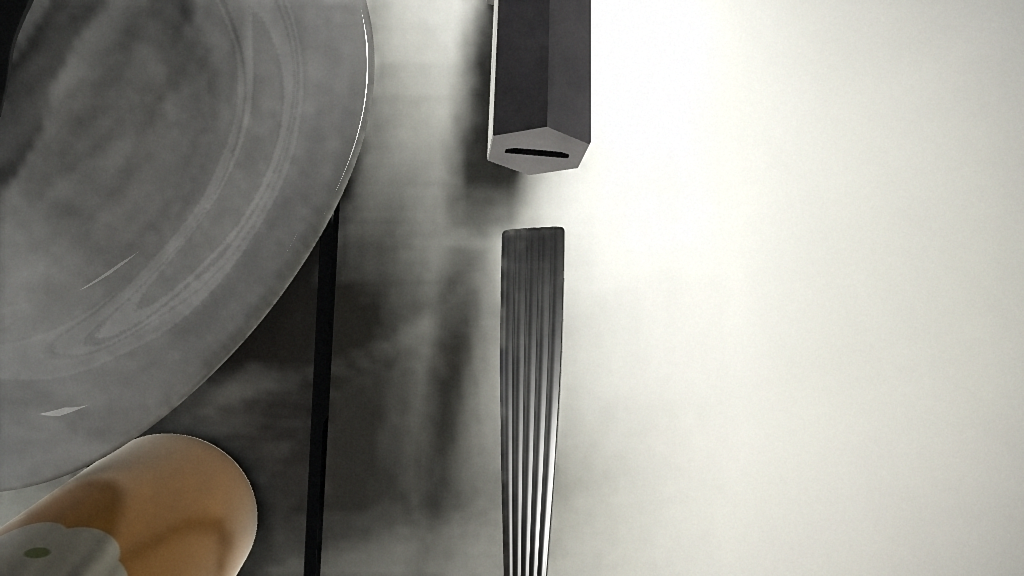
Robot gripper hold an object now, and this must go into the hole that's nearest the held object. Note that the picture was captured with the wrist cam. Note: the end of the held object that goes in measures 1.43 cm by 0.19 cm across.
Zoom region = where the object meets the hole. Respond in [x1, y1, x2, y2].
[370, 70, 840, 540]
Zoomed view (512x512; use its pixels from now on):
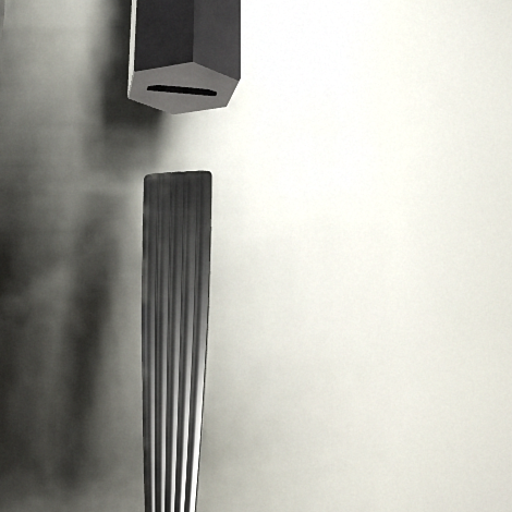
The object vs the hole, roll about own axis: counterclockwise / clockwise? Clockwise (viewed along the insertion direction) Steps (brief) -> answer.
Across its leading end, its midline runs from (144,173) to (212,169)
Matched to the hole, that would run from (143,169) to (211,174)
So it's rolled about 19° counterclockwise
Answer: Counterclockwise
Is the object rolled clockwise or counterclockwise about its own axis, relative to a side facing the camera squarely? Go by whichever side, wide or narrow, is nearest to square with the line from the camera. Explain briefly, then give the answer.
Across its leading end, its midline runs from (144,173) to (212,169)
Square to the camera, that would run from (143,171) to (212,172)
So it's rolled about 11° counterclockwise
Answer: Counterclockwise
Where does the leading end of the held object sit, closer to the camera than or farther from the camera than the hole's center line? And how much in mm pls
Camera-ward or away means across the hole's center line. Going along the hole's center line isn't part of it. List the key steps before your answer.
Leading end at (177,171), hole at (182,90)
Gap along the axis ≈ 21.7 mm
Pushed straight in, it lands at (180,76)
Its miss has a component of 13.6 px closer to the camera
Scale that way ≈ 2.12 px/mm
Offset = 13.6 / 2.12 = 6.4 mm
Answer: 6.4 mm closer
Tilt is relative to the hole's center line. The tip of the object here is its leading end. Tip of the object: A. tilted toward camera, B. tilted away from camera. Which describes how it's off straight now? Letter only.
B
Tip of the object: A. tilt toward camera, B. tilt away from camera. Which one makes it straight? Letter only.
A
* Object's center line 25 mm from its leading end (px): (175,289)
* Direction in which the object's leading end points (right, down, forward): [0.03, -0.95, 0.31]
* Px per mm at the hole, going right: 4.5
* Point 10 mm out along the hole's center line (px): (181,132)
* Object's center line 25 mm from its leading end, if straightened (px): (175,291)
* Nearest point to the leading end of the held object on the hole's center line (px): (180,182)
